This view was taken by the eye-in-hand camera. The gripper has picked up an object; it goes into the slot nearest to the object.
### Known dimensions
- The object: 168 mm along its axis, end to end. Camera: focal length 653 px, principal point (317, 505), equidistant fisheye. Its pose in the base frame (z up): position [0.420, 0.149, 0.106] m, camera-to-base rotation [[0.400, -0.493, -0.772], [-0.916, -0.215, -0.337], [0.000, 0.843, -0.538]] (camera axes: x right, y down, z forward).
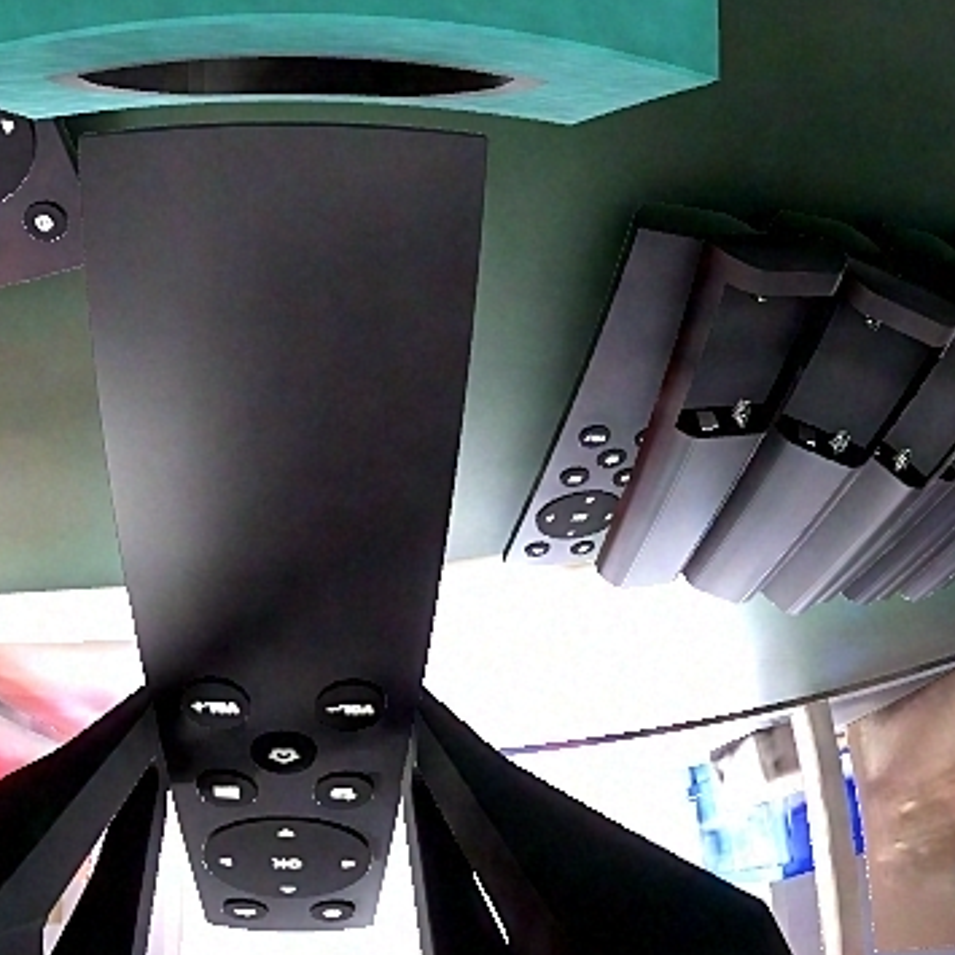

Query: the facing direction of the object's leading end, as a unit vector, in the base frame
[0.82, 0.34, -0.46]

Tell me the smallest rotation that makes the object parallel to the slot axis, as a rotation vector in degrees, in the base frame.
[-2, 5, 0]

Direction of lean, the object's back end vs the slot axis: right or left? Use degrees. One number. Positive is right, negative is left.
0

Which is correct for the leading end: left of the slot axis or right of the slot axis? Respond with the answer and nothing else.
Left

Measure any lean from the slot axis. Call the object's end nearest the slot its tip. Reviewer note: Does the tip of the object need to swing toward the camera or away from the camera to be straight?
The tip needs to swing 5° away from the camera.
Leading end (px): (283, 125)
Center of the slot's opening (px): (295, 77)
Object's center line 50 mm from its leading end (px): (282, 518)
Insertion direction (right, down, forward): [0.02, -0.91, -0.42]
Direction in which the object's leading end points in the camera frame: [0.02, -0.87, -0.50]
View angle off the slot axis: 77°
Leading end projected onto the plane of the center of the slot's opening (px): (284, 72)
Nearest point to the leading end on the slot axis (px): (294, 128)
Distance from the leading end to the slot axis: 0.003 m
